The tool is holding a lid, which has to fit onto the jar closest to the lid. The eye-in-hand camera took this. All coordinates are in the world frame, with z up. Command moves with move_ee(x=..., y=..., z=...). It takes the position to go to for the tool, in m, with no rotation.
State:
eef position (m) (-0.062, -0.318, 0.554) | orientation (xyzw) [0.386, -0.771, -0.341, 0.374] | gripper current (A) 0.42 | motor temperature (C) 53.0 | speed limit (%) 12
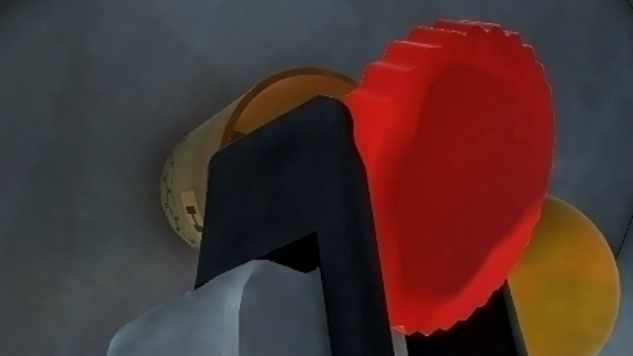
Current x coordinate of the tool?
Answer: -0.062 m
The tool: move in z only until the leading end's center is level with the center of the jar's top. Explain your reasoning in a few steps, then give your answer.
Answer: Now at (-0.062, -0.318, 0.554)
Move by (0.000, 0.000, -0.032)
x: -0.062 + 0.000 = -0.062
y: -0.318 + 0.000 = -0.318
z: 0.554 - 0.032 = 0.522
Answer: move_ee(x=-0.062, y=-0.318, z=0.522)
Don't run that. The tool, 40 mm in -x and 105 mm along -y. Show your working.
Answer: Now at (-0.062, -0.318, 0.554)
Move by (-0.040, -0.105, 0.000)
x: -0.062 - 0.040 = -0.102
y: -0.318 - 0.105 = -0.423
z: 0.554 + 0.000 = 0.554
Answer: move_ee(x=-0.102, y=-0.423, z=0.554)
